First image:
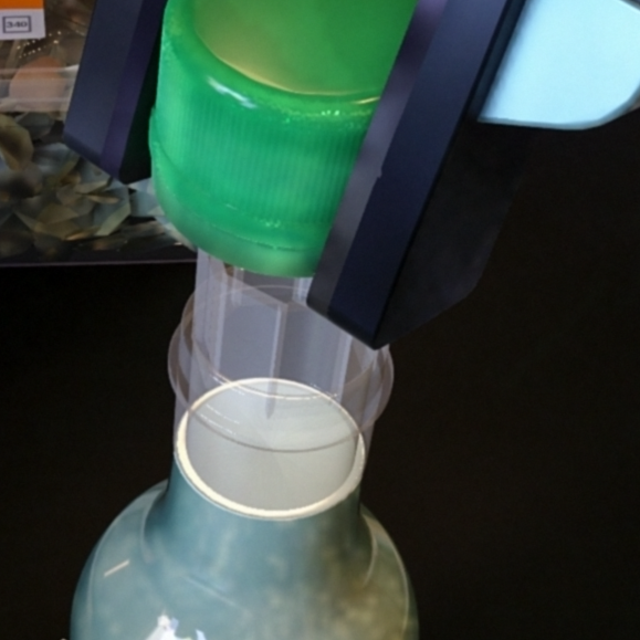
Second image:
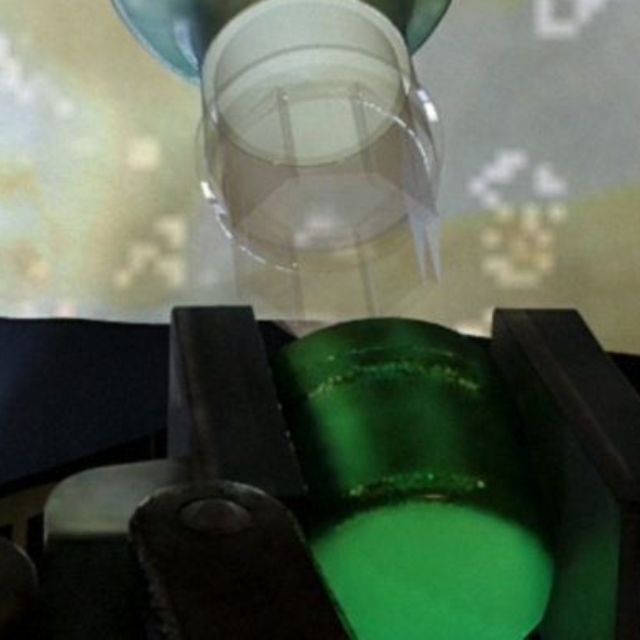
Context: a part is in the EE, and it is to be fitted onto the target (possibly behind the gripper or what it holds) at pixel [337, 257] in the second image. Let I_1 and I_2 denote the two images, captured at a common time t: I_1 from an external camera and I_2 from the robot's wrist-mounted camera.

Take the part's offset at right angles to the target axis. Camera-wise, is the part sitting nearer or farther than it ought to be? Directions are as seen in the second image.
farther

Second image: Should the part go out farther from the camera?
No

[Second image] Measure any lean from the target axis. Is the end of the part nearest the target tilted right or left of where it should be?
left

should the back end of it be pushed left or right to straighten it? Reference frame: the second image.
left

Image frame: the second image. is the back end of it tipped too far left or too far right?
right

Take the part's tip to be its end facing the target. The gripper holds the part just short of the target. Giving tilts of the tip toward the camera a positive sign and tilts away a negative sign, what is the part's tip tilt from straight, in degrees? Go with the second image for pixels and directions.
+4°

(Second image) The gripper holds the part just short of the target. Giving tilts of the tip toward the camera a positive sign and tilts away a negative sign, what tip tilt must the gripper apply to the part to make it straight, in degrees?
-4°

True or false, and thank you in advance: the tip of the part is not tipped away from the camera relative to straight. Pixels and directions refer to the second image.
True
